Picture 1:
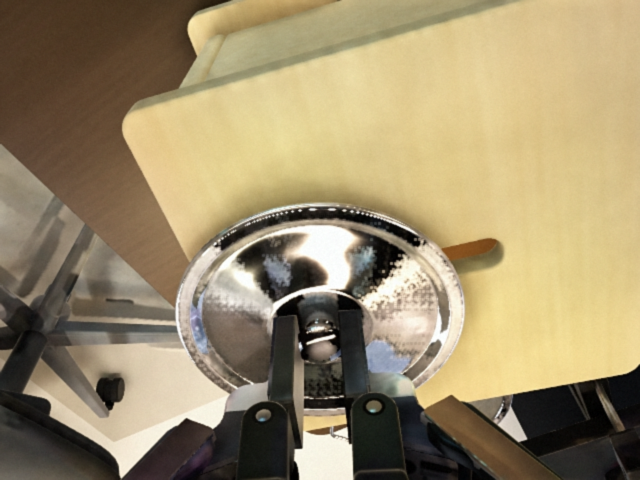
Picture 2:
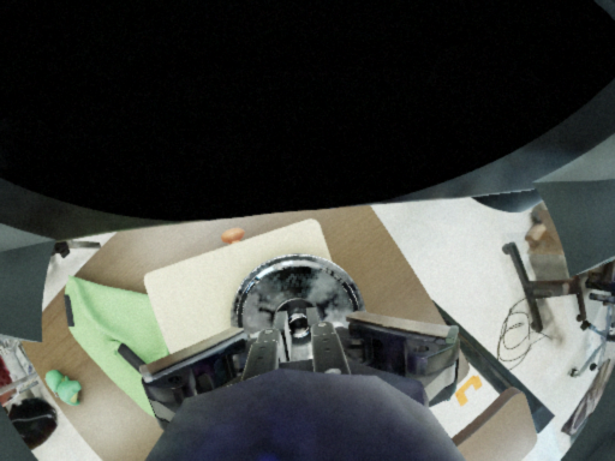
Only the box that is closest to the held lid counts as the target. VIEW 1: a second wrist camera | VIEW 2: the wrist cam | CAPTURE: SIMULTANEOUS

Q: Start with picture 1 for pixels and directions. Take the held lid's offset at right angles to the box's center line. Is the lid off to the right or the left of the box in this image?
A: The left
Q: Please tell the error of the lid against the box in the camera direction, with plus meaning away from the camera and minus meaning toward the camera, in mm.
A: +13.7 mm
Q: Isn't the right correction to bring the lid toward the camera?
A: Yes
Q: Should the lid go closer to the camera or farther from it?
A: Closer
